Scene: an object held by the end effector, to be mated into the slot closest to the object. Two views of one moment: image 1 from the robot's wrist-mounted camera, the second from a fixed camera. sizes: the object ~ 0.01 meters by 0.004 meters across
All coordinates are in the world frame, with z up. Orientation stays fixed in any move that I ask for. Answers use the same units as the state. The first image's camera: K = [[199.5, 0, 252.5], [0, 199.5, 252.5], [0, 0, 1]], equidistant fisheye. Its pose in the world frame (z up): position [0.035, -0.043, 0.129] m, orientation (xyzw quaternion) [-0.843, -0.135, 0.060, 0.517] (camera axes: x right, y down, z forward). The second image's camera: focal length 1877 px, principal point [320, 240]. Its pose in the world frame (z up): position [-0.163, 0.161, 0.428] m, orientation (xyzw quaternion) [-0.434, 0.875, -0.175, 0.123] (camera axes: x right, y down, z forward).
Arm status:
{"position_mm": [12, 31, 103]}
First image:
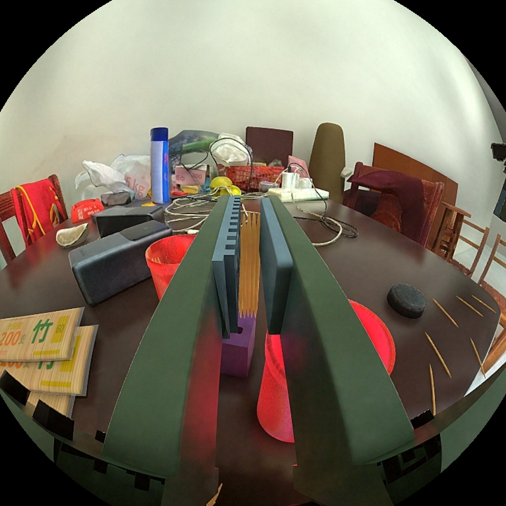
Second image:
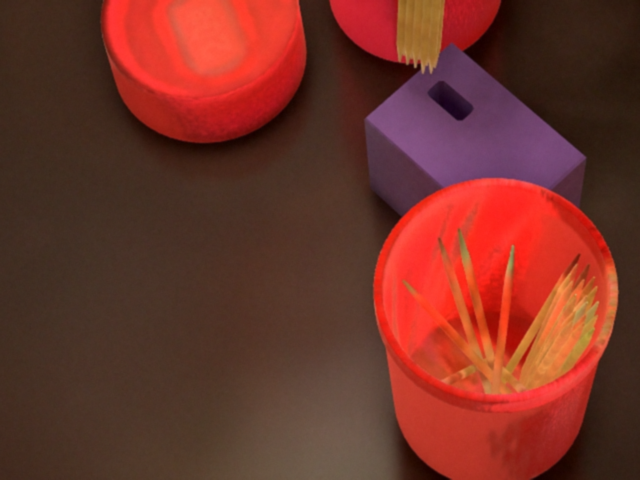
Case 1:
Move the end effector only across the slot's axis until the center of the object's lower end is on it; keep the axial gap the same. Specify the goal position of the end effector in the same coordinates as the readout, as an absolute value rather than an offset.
[4, 27, 103]
